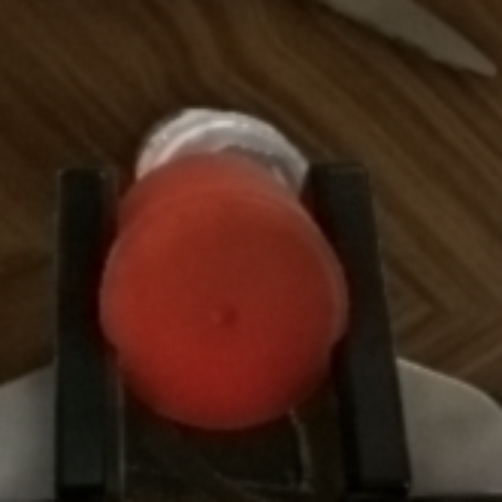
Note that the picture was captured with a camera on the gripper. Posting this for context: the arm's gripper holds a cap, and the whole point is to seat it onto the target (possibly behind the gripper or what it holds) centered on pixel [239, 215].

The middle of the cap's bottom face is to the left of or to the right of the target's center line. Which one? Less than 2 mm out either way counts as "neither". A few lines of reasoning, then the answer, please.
Leading end at (208, 253), target at (239, 215)
Gap along the axis ≈ 3.4 mm
Pushed straight on, it lands at (206, 250)
Its miss has a component of 32.6 px to the left
Scale that way ≈ 7.63 px/mm
Offset = 32.6 / 7.63 = 4.3 mm
So: left
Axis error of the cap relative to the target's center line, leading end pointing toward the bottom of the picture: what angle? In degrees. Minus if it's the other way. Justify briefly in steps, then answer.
Leading end at (208, 253)
20 mm back along its center line: (220, 298)
If it were straight, that would be at (221, 280)
The difference has a component of 18.3 px toward the bottom of the picture
At about 9.04 px/mm, that's 18.3 / 9.04 = 2.0 mm
Its back end leans asin(2.0 / 20) = 6° that way, so its leading end points toward the top of the picture
So: -6
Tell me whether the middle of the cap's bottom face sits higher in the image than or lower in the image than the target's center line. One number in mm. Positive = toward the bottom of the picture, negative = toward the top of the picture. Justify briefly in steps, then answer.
Leading end at (208, 253), target at (239, 215)
Gap along the axis ≈ 3.4 mm
Pushed straight on, it lands at (206, 250)
Its miss has a component of 34.6 px toward the bottom of the picture
Scale that way ≈ 7.57 px/mm
Offset = 34.6 / 7.57 = 4.6 mm
So: 4.6
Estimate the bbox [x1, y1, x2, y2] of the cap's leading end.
[105, 152, 311, 351]
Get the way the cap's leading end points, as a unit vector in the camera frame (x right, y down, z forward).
[0.01, -0.22, 0.97]
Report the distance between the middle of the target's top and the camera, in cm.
13.5 cm
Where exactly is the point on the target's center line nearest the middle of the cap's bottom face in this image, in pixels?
(241, 218)
